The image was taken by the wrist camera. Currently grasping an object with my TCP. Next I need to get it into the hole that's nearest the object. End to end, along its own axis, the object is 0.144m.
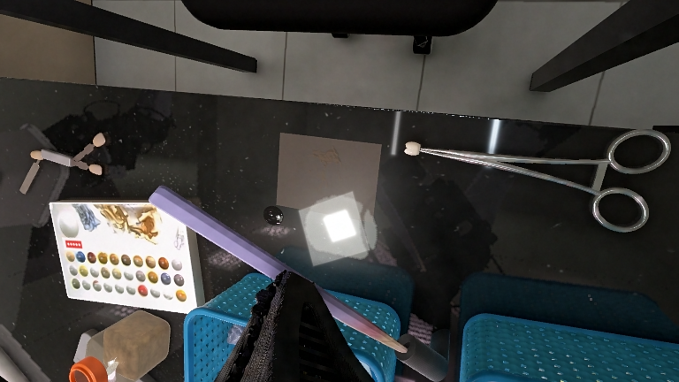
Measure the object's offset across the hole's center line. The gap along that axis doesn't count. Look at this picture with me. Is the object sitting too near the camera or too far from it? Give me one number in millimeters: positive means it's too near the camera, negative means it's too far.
+3.6 mm
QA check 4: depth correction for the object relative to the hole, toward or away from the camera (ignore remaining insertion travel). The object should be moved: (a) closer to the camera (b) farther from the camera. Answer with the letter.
b
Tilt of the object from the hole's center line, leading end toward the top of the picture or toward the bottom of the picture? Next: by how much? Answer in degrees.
Up, 1 degree
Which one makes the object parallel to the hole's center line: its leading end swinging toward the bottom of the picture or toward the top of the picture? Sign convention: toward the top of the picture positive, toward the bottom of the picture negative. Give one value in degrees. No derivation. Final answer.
-1
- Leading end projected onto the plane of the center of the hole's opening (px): (407, 353)
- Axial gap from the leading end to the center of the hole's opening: 1.6 mm
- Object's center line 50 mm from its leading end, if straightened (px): (340, 308)
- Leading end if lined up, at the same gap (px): (403, 345)
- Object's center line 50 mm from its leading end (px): (338, 309)
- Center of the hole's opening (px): (404, 346)
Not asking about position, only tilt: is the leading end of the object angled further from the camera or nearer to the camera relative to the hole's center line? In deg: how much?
0 degrees
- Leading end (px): (405, 351)
